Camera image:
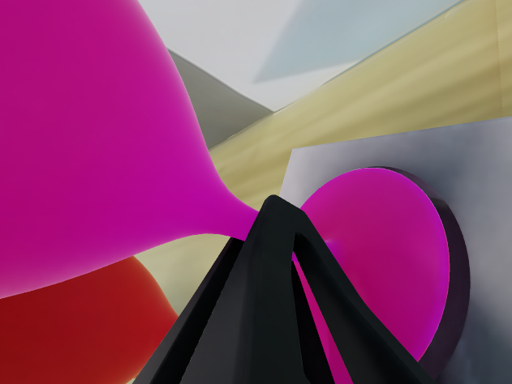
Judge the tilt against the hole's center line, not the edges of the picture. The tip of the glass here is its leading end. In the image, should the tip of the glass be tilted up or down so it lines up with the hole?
up
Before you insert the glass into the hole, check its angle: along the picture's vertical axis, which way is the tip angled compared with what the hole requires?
Down
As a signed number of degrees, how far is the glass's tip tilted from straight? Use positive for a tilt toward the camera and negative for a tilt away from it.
+3°
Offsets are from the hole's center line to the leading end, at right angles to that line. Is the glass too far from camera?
Yes
